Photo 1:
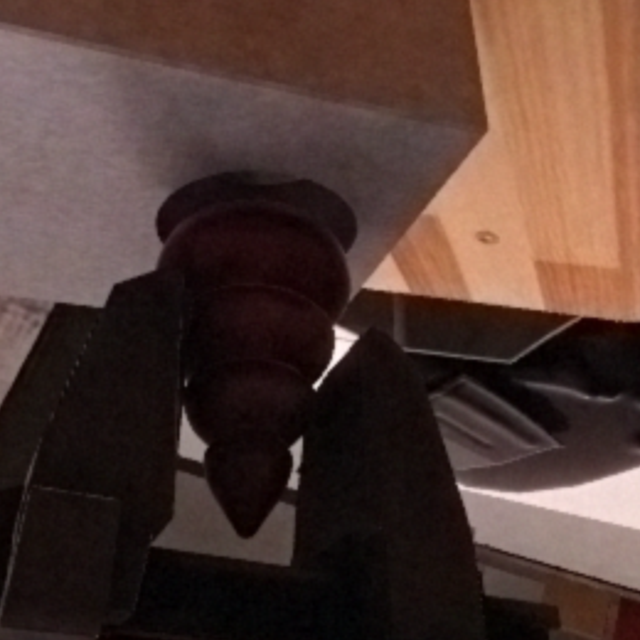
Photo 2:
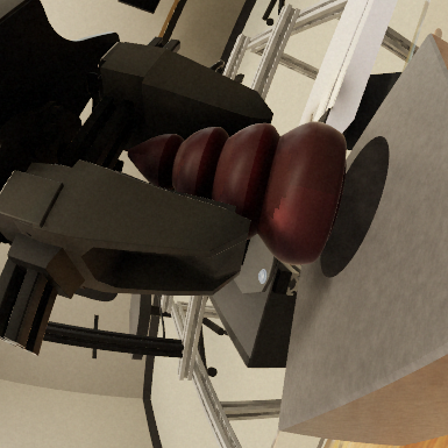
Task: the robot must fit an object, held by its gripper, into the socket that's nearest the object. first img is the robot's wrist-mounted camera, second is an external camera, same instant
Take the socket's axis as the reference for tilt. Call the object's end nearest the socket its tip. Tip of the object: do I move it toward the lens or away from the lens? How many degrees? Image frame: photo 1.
Toward the lens, 9°
